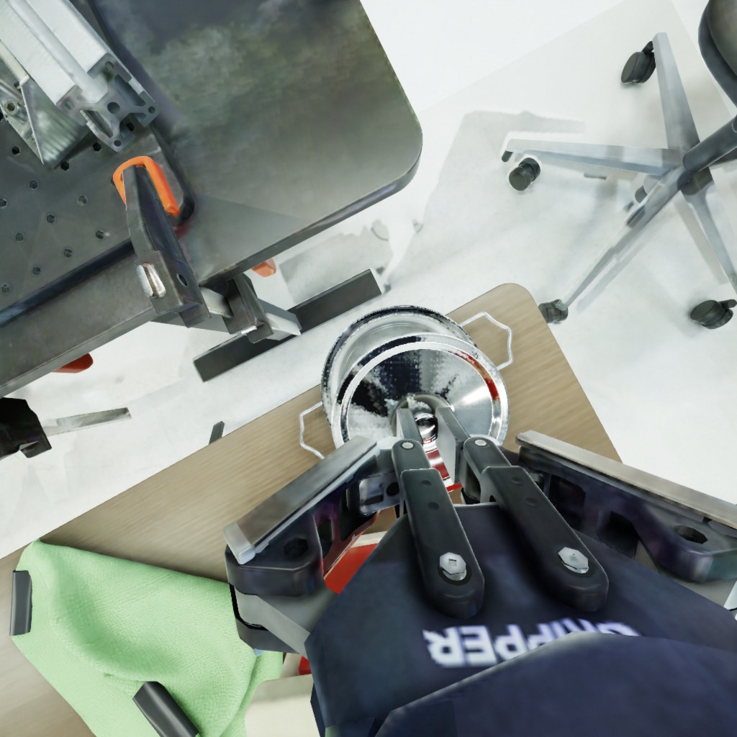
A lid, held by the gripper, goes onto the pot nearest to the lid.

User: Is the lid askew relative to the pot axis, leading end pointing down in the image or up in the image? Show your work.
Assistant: Leading end at (420, 419)
10 mm back along its center line: (423, 428)
If it were straight, that would be at (422, 423)
The difference has a component of 4.6 px down in the image
At about 1.92 px/mm, that's 4.6 / 1.92 = 2.4 mm
Its tail end leans asin(2.4 / 10) = 14° that way, so its leading end points up in the image
Answer: Up

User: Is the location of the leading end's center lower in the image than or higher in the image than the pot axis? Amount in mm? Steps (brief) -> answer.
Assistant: Leading end at (420, 419), pot at (403, 389)
Gap along the axis ≈ 14.8 mm
Pushed straight on, it lands at (417, 415)
Its miss has a component of 25.8 px down in the image
Scale that way ≈ 1.68 px/mm
Offset = 25.8 / 1.68 = 15.4 mm
Answer: Lower, 15.4 mm

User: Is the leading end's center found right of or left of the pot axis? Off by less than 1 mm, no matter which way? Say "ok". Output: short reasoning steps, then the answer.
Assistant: Leading end at (420, 419), pot at (403, 389)
Gap along the axis ≈ 14.8 mm
Pushed straight on, it lands at (417, 415)
Its miss has a component of 14.4 px right
Scale that way ≈ 1.69 px/mm
Offset = 14.4 / 1.69 = 8.5 mm
Answer: Right
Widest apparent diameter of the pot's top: 170 px
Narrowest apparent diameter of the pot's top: 167 px
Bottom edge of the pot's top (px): (403, 473)
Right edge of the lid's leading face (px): (507, 417)
